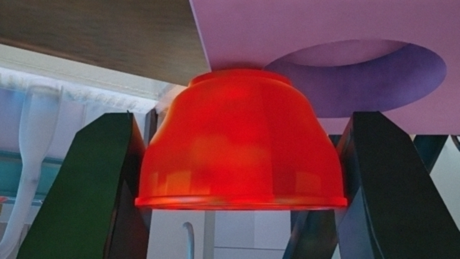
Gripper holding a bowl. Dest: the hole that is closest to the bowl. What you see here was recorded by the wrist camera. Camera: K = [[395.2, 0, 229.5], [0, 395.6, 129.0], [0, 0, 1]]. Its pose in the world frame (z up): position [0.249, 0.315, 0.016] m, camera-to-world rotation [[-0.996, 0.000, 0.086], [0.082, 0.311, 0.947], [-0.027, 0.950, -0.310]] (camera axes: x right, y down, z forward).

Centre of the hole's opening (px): (343, 87)
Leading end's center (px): (239, 87)
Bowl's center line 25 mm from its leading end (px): (240, 192)
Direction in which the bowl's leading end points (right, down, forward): [0.00, -0.98, 0.22]
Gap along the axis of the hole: 1.4 mm
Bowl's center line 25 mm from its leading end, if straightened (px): (237, 191)
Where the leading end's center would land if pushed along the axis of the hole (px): (240, 82)

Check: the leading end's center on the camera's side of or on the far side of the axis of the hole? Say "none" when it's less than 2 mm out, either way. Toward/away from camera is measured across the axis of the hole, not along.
Camera's side

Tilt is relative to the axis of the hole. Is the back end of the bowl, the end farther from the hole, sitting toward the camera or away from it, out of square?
Away from it

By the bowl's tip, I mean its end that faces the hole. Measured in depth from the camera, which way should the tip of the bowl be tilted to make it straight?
Away from the camera

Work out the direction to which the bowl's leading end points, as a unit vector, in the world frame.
[0.02, -0.10, -1.00]

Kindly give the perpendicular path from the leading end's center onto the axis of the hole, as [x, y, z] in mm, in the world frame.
[-25.2, 3.4, 0.0]

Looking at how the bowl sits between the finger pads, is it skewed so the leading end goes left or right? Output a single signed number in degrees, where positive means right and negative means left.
0.2

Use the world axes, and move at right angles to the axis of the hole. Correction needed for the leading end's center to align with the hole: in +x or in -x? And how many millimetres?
-x, 25.2 mm

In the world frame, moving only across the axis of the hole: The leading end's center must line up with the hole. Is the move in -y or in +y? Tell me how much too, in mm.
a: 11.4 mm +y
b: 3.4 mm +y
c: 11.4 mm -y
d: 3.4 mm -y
b
